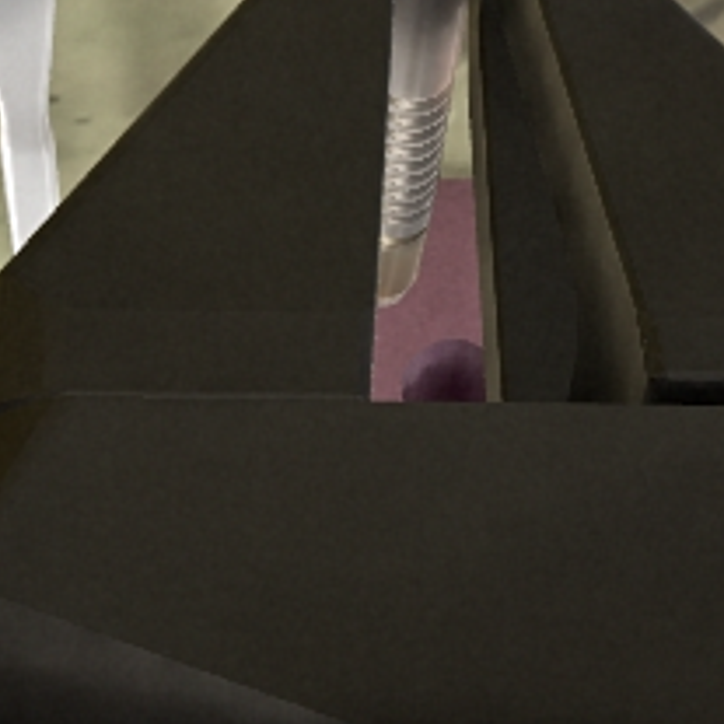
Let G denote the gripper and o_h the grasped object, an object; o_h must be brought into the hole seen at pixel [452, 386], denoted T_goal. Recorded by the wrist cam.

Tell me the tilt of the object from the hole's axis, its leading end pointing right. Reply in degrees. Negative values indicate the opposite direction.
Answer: -1
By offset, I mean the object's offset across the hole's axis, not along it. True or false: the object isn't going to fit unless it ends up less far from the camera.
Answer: True
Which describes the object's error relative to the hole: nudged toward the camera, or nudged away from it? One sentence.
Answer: It's nudged away from the camera.
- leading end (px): (381, 283)
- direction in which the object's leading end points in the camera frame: [-0.08, 0.44, 0.90]
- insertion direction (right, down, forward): [-0.07, 0.44, 0.89]
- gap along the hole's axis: 18.4 mm
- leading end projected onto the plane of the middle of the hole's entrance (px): (374, 342)
